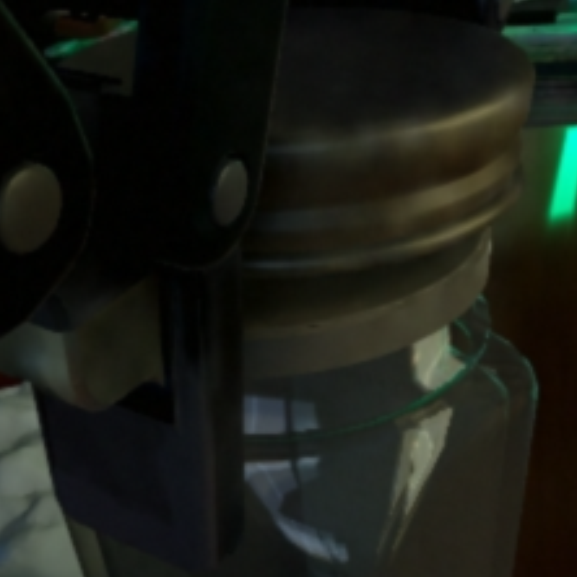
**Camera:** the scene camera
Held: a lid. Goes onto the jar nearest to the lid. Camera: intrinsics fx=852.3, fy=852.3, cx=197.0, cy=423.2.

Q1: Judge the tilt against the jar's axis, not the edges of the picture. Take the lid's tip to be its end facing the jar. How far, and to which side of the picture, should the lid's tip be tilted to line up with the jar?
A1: 5.2° to the right
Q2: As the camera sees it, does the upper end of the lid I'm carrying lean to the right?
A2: Yes
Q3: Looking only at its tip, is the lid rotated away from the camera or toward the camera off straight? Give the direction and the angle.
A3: Away from the camera, 2.0°
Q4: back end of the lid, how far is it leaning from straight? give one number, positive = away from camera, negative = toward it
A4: -2.0°
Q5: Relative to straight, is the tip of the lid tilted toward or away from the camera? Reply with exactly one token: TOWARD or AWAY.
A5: AWAY
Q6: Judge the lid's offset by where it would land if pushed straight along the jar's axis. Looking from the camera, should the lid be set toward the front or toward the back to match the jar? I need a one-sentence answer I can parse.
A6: It should be set toward the front.
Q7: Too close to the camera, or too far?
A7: Too far.
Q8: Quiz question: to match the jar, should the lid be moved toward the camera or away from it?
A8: Toward it
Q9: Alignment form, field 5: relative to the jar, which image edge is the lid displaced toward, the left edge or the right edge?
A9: Right edge
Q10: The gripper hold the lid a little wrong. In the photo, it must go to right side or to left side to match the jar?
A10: Left side
